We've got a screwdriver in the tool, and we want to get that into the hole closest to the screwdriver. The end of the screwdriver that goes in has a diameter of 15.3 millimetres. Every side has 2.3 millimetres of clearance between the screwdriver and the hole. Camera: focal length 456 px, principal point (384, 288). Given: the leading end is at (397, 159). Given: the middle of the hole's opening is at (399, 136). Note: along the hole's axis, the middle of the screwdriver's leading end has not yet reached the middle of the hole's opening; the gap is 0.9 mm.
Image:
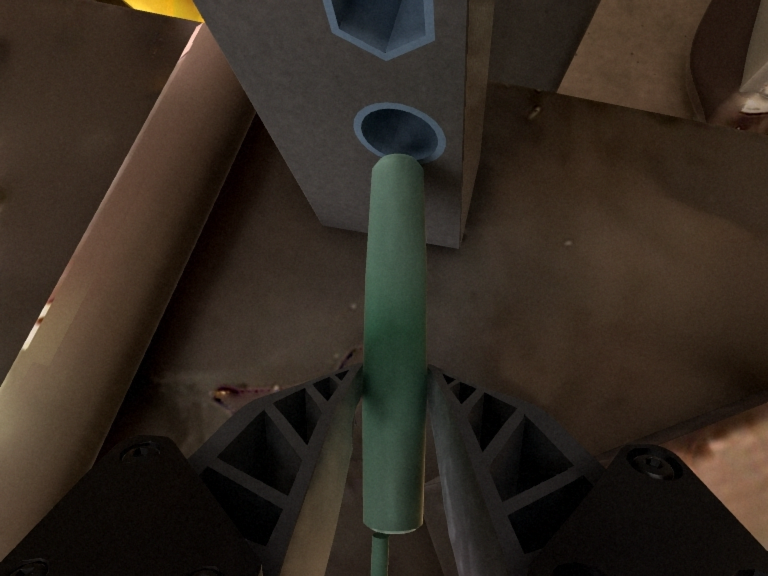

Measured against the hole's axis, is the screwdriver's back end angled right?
yes
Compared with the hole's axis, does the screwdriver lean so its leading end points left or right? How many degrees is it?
14° left
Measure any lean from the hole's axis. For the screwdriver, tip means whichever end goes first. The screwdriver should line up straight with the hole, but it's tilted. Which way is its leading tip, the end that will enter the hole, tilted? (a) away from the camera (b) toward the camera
b
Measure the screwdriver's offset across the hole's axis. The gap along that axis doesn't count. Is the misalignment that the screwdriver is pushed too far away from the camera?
Yes
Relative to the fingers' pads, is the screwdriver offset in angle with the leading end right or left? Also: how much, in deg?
0°
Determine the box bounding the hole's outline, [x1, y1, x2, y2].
[360, 108, 438, 160]
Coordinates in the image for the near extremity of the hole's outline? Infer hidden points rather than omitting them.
(406, 111)
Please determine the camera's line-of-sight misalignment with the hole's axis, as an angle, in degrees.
55
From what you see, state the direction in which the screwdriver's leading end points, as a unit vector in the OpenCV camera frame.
[0.02, -0.98, 0.18]
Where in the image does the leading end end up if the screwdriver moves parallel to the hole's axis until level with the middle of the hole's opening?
(398, 156)
